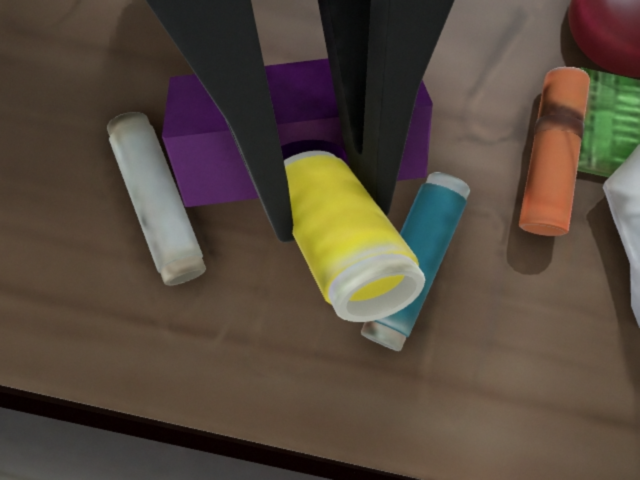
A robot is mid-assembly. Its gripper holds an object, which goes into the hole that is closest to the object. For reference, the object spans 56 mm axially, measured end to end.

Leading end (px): (304, 170)
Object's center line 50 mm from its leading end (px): (374, 278)
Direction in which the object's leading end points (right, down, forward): [-0.29, -0.52, 0.80]
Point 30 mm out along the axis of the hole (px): (317, 240)
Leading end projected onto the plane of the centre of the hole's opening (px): (302, 160)

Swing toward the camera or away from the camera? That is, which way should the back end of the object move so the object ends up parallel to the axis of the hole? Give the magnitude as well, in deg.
Away, 12°

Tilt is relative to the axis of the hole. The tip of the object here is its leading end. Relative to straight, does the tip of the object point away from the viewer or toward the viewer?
away

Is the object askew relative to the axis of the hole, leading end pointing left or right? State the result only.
Left

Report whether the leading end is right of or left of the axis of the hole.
Left

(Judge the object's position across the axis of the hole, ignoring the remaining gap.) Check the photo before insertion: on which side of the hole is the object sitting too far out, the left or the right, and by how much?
The left, 0.8 mm
